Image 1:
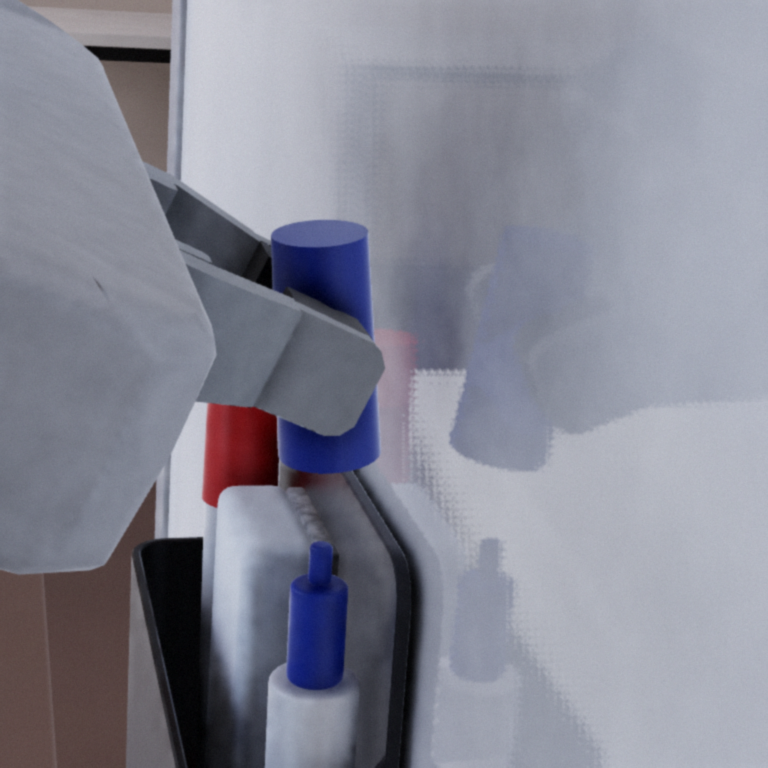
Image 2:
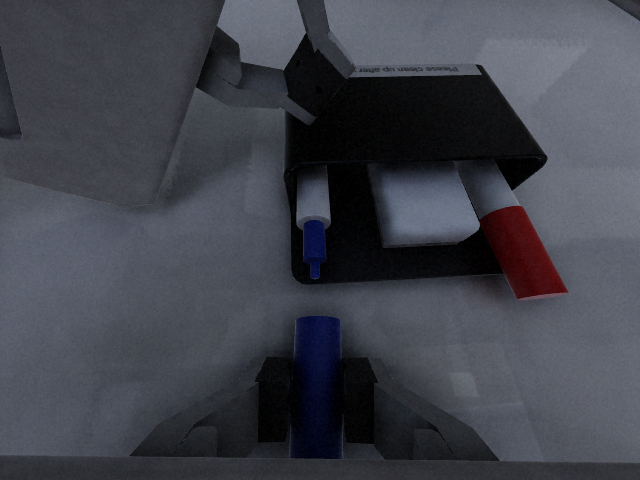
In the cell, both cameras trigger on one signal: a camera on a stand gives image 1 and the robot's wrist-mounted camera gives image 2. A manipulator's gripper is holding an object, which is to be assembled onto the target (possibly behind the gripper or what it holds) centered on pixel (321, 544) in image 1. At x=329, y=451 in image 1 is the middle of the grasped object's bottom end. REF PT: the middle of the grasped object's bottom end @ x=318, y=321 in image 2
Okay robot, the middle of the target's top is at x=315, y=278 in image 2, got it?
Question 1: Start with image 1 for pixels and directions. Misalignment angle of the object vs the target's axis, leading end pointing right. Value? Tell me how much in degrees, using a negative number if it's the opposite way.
+6

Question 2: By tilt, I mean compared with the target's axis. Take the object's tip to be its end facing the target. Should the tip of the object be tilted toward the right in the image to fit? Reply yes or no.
no

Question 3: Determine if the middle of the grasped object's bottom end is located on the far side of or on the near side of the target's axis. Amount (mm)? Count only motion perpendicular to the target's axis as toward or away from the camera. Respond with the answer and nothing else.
0 mm

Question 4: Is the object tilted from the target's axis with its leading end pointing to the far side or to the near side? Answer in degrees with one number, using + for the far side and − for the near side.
+5

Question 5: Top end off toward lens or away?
toward

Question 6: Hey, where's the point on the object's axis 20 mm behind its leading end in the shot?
x=325, y=350

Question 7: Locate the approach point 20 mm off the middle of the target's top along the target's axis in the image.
x=328, y=442

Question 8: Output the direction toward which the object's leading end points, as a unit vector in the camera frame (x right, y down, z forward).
[0.03, 0.93, 0.37]

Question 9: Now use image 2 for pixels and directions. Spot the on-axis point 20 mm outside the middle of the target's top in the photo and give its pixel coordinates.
x=317, y=325

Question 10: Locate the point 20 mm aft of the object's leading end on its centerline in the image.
x=317, y=378

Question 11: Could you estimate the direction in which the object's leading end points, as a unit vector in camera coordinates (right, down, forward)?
[0.01, -0.85, 0.53]

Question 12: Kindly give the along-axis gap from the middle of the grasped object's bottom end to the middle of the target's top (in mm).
18 mm

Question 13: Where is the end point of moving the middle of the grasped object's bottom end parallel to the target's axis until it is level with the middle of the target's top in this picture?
x=316, y=278

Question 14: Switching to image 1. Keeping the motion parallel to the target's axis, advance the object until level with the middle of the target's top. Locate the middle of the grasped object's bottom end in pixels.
x=323, y=543
